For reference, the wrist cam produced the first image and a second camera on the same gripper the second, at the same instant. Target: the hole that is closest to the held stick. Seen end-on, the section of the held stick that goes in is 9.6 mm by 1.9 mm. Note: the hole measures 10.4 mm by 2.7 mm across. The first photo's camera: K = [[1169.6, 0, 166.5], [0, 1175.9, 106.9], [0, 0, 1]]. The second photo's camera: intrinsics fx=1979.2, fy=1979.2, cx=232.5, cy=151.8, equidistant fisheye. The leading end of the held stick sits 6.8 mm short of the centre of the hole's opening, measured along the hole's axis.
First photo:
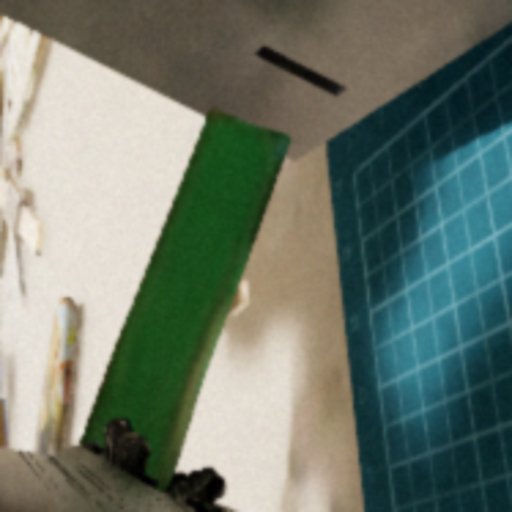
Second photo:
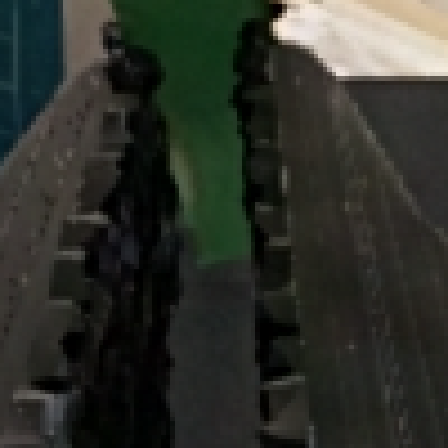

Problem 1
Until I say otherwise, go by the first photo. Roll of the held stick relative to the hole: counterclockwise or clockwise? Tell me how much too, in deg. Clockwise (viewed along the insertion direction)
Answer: 11 degrees counterclockwise
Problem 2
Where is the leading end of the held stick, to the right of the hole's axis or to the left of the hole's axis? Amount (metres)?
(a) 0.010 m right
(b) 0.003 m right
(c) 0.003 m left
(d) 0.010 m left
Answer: c
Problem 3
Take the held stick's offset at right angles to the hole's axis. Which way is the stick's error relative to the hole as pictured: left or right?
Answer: Left
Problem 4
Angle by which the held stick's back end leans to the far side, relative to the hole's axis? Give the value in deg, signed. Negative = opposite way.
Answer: 1
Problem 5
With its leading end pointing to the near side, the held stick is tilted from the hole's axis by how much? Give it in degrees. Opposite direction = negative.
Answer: 1
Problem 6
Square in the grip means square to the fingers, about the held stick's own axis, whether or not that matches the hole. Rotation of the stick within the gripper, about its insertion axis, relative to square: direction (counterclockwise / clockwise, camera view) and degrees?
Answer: counterclockwise, 9°
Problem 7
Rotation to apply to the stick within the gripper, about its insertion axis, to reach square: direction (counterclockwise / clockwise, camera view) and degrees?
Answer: clockwise, 9°
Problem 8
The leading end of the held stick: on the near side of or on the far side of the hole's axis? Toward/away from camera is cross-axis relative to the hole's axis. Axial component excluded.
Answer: far side
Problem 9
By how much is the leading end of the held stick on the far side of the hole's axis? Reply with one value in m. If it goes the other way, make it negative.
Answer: 0.002
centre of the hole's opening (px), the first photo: (300, 71)
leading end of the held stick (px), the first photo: (250, 122)
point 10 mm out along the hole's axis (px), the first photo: (272, 150)
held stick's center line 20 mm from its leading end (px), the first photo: (187, 292)
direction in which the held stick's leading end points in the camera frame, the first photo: [0.35, -0.85, 0.40]
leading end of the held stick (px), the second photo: (246, 248)
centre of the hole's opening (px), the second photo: (223, 296)
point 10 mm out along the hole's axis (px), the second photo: (216, 271)
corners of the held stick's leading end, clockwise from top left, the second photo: (193, 249), (295, 228), (299, 247), (197, 268)
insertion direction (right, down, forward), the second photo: [0.05, 0.29, 0.96]
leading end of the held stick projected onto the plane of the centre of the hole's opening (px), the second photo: (249, 265)
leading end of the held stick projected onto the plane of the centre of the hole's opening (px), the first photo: (269, 69)
